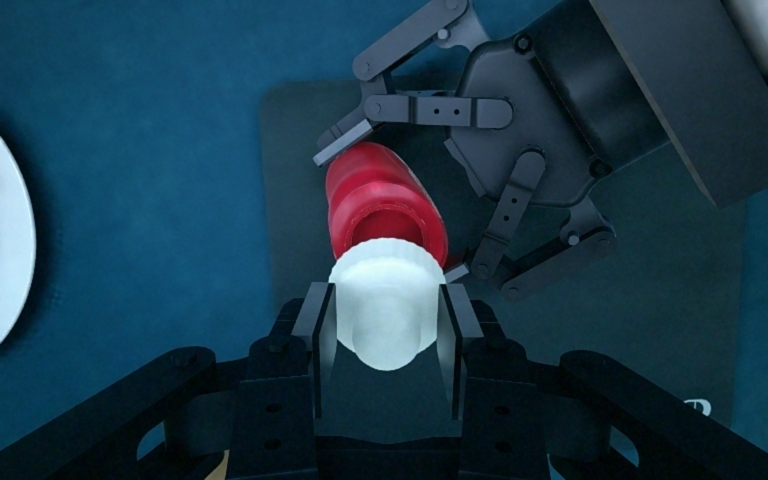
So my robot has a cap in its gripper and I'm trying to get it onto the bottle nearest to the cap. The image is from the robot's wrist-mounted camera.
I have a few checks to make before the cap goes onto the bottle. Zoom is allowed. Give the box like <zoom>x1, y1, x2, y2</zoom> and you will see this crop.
<zoom>260, 150, 490, 380</zoom>
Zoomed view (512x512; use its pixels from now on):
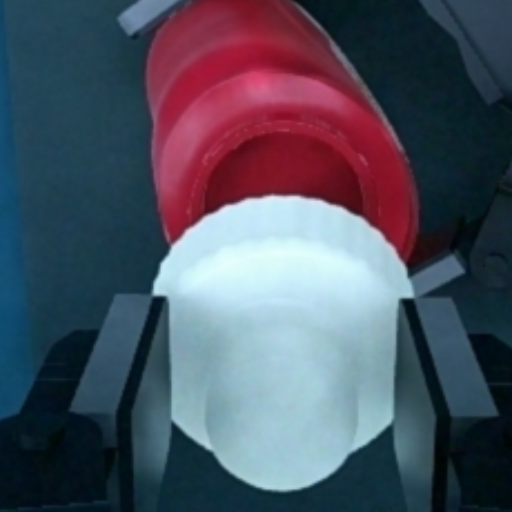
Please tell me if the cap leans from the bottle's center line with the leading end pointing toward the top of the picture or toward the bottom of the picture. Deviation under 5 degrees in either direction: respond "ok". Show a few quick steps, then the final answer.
Leading end at (282, 312)
30 mm back along its center line: (281, 439)
If it were straight, that would be at (282, 374)
The difference has a component of 68.3 px toward the bottom of the picture
At about 7.77 px/mm, that's 68.3 / 7.77 = 8.8 mm
Its rear end leans asin(8.8 / 30) = 17° that way, so its leading end points toward the top of the picture
Answer: up
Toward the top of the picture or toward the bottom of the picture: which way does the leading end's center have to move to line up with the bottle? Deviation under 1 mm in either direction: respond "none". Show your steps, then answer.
Leading end at (282, 312), bottle at (284, 215)
Gap along the axis ≈ 12.2 mm
Pushed straight on, it lands at (282, 292)
Its miss has a component of 77.0 px toward the bottom of the picture
Scale that way ≈ 6.25 px/mm
Offset = 77.0 / 6.25 = 12.3 mm
Answer: up
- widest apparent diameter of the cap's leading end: 262 px
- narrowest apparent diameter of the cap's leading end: 224 px
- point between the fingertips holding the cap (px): (282, 382)
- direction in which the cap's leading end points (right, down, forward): [0.01, -0.44, 0.90]
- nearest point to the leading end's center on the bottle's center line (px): (284, 229)
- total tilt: 17 degrees
